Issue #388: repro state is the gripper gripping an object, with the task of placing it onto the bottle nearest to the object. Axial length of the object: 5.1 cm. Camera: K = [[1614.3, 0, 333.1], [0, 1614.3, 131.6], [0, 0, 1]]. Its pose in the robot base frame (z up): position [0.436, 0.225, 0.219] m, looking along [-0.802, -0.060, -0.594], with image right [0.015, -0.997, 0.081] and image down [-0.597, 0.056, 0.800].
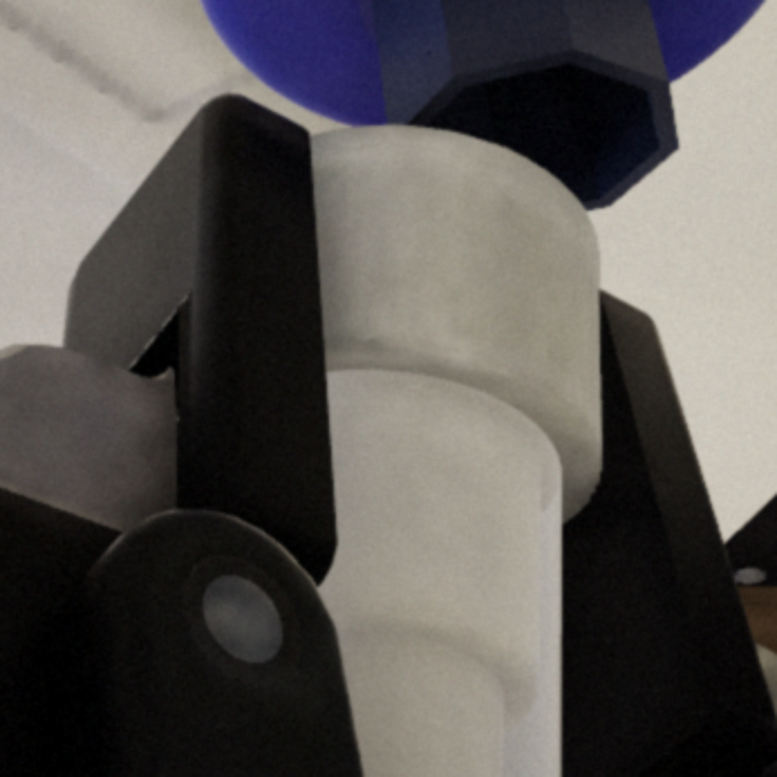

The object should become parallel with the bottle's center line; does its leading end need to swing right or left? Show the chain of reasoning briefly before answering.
Leading end at (402, 255)
30 mm back along its center line: (370, 659)
If it were straight, that would be at (455, 678)
The difference has a component of 77.0 px left
At about 16.82 px/mm, that's 77.0 / 16.82 = 4.6 mm
Its back end leans asin(4.6 / 30) = 9° that way, so its leading end points right
Final answer: Left
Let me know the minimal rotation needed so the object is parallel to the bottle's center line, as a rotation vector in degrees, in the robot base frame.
[10, -5, 0]
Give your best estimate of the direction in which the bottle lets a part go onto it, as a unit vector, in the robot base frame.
[0.00, 0.00, -1.00]
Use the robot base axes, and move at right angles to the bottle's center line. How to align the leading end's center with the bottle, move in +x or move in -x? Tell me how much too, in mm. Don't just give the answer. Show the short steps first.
Move right ≈ 10.9 mm, along [0.17, -0.99, 0.00]
Move away from the camera ≈ 1.6 mm, along [-0.99, -0.17, 0.00]
x: 10.9 × 0.17 + 1.6 × -0.99 = 0.3 mm
Final answer: +x, 0.3 mm
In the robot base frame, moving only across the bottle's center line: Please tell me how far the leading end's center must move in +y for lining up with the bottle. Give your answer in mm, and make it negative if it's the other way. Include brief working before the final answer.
Move right ≈ 10.9 mm, along [0.17, -0.99, 0.00]
Move away from the camera ≈ 1.6 mm, along [-0.99, -0.17, 0.00]
y: 10.9 × -0.99 + 1.6 × -0.17 = -11.1 mm
Final answer: -11.1
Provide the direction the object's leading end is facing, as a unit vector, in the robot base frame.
[-0.09, -0.17, -0.98]
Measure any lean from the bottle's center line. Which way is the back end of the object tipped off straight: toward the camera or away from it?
The back end is tipped toward the camera.
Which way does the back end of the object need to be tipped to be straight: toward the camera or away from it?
The back end needs to be tipped away from the camera.
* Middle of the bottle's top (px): (536, 146)
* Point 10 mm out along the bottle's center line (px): (558, 259)
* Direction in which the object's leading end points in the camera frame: [0.09, -0.74, 0.67]
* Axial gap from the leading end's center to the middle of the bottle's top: 8.7 mm
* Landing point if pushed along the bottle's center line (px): (389, 156)
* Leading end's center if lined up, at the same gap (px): (555, 244)
